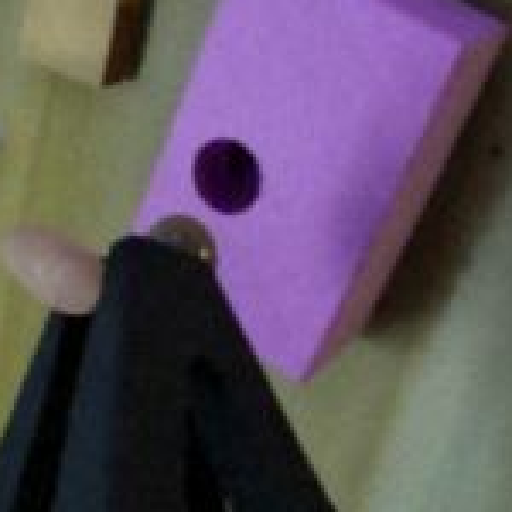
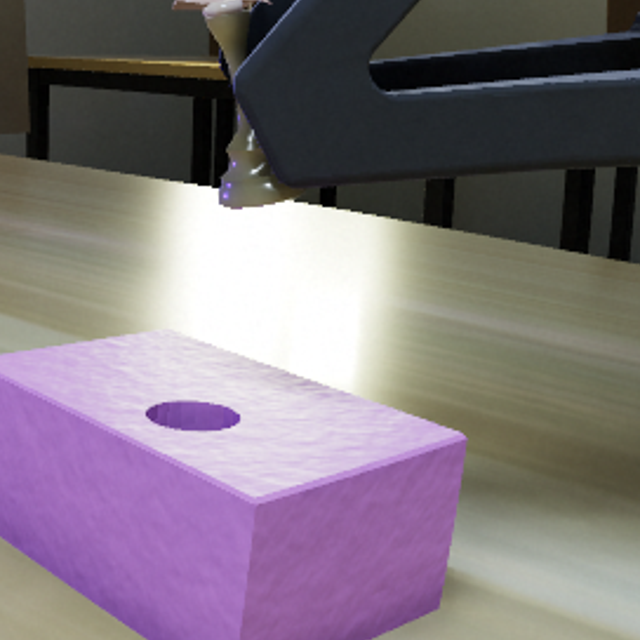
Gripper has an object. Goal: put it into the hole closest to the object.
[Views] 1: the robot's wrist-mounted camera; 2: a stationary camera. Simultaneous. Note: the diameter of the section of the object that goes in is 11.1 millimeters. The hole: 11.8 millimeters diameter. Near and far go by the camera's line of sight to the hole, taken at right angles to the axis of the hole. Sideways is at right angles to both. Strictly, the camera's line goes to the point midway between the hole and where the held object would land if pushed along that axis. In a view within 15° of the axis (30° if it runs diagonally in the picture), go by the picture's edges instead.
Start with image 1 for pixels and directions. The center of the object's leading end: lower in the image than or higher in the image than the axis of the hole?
lower

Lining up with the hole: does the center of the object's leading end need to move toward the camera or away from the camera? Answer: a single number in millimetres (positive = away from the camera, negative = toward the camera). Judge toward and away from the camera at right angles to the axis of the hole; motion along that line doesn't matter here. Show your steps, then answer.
Image 1: leading end at [184, 258], hole at [226, 176]
Image 2: leading end at [264, 198], hole at [193, 415]
Let g be the gap along the axis, d the offset away from image 1's camera, and s the offset downward in image 1
s ≈ 7.7 mm
In image 1 it looks 9.2 mm out along the axis: 0.52 g + 0.85 d - 0.04 s = 9.2
In image 2 it looks 26.6 mm out along the axis: 0.95 g - 0.32 d + 0.03 s = 26.6
Solving: g = 26.1 mm, d = -4.8 mm
=> 4.8

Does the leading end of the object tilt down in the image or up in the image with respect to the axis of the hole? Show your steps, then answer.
Leading end at [184, 258]
20 mm back along its center line: [79, 268]
If it were straight, that would be at [95, 304]
The difference has a component of 39.9 px up in the image
At about 8.72 px/mm, that's 39.9 / 8.72 = 4.6 mm
Its back end leans asin(4.6 / 20) = 13° that way, so its leading end points down in the image
=> down

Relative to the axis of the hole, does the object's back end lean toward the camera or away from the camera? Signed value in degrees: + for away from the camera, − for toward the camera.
1
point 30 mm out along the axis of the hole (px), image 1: [115, 225]
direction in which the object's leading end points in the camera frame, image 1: [0.59, 0.03, 0.81]
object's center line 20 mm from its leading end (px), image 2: [232, 35]
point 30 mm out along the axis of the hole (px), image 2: [206, 170]
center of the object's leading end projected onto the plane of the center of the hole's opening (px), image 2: [250, 405]
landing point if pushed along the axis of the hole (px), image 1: [273, 210]

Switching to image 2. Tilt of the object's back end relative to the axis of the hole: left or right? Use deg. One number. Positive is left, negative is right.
13
